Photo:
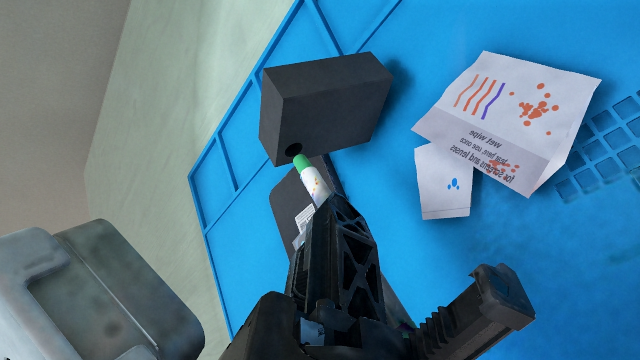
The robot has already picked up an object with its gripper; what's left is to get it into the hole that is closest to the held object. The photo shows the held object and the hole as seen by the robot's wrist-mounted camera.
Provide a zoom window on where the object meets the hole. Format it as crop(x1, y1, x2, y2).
crop(250, 110, 350, 210)
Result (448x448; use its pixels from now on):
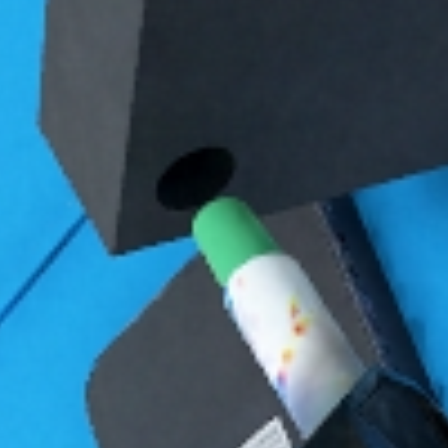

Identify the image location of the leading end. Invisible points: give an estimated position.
[218, 217]

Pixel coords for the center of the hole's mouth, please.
[196, 178]

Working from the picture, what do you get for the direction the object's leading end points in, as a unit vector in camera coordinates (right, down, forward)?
[-0.42, -0.67, 0.61]

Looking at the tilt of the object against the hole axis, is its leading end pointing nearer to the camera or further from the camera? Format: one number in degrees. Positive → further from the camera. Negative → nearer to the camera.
8

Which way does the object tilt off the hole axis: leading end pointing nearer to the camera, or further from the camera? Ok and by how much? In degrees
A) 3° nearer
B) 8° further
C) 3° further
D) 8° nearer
B

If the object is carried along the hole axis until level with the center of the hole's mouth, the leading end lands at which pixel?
[186, 164]

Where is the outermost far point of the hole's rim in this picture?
[209, 200]

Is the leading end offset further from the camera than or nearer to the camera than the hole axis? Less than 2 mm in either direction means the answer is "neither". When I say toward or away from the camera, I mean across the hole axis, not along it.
nearer

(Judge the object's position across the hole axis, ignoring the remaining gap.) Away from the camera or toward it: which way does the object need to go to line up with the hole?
away

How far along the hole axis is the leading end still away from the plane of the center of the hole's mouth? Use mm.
9.1 mm

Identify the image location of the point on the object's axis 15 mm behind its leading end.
[270, 303]

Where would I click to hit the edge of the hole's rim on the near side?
[182, 156]
